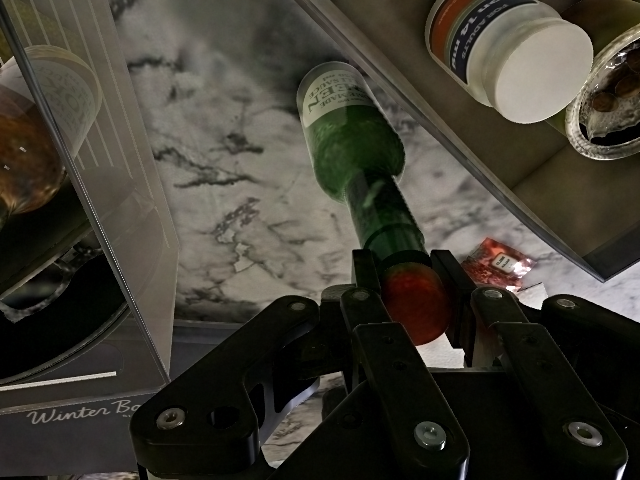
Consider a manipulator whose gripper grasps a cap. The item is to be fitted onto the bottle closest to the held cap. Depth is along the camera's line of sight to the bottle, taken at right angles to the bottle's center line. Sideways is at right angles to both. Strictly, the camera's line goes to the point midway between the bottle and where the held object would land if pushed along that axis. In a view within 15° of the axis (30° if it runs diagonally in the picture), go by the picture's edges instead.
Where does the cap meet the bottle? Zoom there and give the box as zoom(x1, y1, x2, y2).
zoom(310, 210, 460, 360)
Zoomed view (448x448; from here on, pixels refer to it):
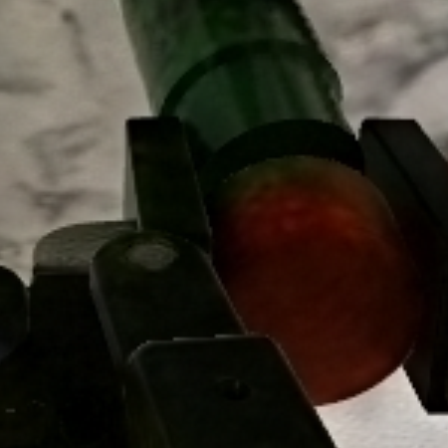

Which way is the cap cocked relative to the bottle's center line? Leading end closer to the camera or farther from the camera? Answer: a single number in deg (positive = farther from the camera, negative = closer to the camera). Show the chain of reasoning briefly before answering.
If it were straight, the cap would be seen about 51° from end-on
It's seen about 37° from end-on
Its back end leans 51 - 37 = 14° closer to the camera, so its leading end points farther from the camera
So: 14

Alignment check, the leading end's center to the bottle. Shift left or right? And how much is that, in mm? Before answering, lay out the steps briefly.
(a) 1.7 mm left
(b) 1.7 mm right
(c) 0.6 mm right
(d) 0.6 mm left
Leading end at (288, 245), bottle at (279, 185)
Gap along the axis ≈ 9.4 mm
Pushed straight on, it lands at (266, 191)
Its miss has a component of 13.5 px left
Scale that way ≈ 7.94 px/mm
Offset = 13.5 / 7.94 = 1.7 mm
So: b

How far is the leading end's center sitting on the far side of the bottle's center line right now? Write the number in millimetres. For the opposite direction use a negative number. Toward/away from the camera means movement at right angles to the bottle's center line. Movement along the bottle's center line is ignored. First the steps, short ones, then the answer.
Leading end at (288, 245), bottle at (279, 185)
Gap along the axis ≈ 9.4 mm
Pushed straight on, it lands at (266, 191)
Its miss has a component of 1.1 px farther from the camera
Scale that way ≈ 5.28 px/mm
Offset = 1.1 / 5.28 = 0.2 mm
So: 0.2

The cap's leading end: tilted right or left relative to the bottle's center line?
Right

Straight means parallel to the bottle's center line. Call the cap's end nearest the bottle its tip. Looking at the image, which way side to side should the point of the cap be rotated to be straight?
Left
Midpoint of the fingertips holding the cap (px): (265, 186)
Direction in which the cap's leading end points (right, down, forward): [-0.01, -0.48, 0.88]
